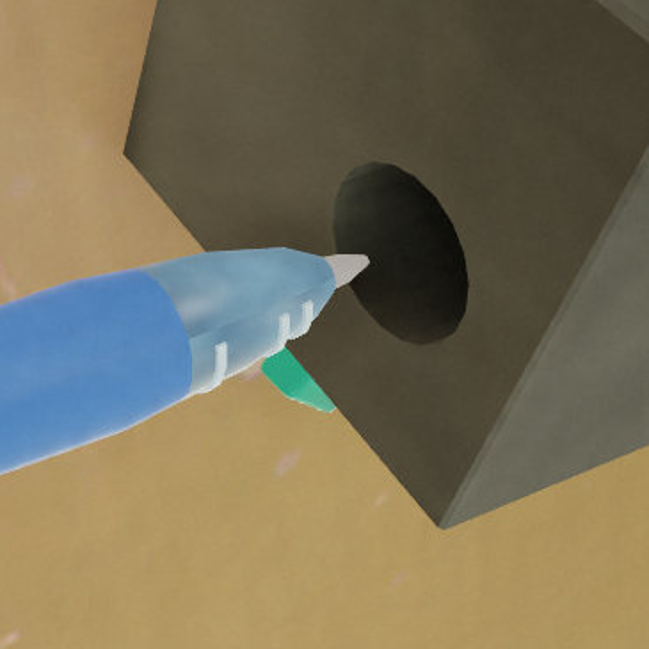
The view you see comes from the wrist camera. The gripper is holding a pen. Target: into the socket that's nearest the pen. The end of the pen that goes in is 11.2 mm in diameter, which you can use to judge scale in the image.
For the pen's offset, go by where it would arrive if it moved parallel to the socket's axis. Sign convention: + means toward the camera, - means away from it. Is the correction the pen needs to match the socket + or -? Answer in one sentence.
The correction is -.

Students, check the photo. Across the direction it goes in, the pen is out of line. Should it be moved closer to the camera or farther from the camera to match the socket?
Farther
